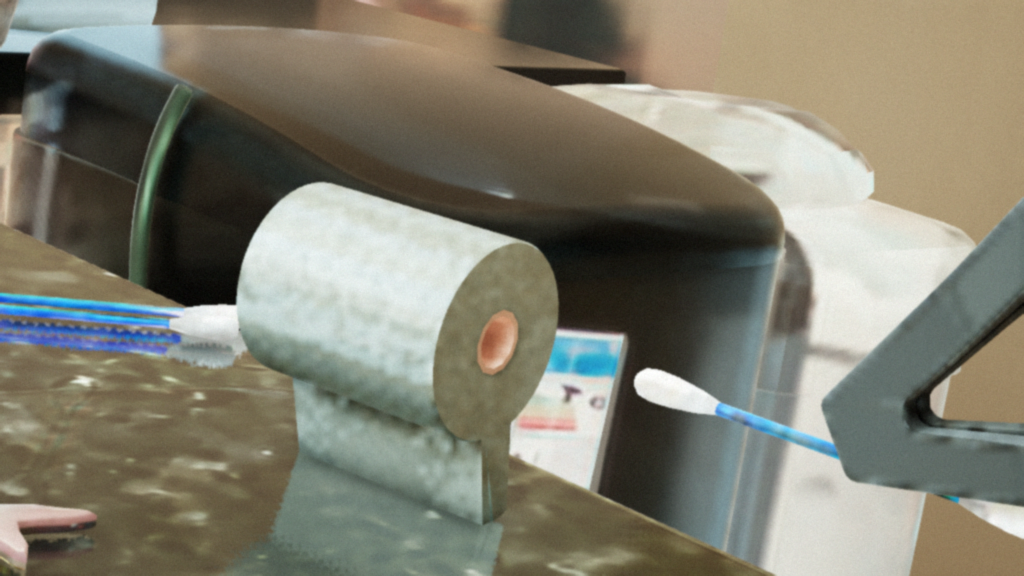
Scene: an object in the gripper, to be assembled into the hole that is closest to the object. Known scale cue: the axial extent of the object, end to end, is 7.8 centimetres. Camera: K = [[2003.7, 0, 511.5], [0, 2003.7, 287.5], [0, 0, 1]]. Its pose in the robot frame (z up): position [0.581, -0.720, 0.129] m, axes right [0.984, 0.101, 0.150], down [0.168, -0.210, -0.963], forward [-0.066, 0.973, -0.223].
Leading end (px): [636, 379]
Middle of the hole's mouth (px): [497, 342]
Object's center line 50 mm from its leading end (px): [897, 473]
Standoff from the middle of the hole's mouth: 3.0 cm
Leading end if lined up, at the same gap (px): [632, 387]
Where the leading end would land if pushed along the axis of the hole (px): [502, 334]
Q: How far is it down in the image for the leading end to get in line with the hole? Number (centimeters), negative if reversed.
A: 0.2
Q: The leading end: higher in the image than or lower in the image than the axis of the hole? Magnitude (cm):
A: Higher, 0.2 cm
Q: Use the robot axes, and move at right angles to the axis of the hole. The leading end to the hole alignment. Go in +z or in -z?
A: -z
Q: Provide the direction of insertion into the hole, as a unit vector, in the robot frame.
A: [-0.86, 0.51, 0.00]
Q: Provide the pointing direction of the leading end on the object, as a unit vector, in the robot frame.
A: [-0.89, 0.46, 0.04]
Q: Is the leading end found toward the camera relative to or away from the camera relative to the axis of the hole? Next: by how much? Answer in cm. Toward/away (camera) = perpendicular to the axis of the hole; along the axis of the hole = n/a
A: Away, 0.1 cm
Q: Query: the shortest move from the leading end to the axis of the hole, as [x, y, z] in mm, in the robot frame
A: [-0.5, -0.9, -1.5]
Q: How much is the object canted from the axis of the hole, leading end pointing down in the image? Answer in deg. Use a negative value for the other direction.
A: -1.3
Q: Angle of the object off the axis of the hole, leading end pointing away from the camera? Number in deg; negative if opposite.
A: -4.0
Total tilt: 4.2 deg
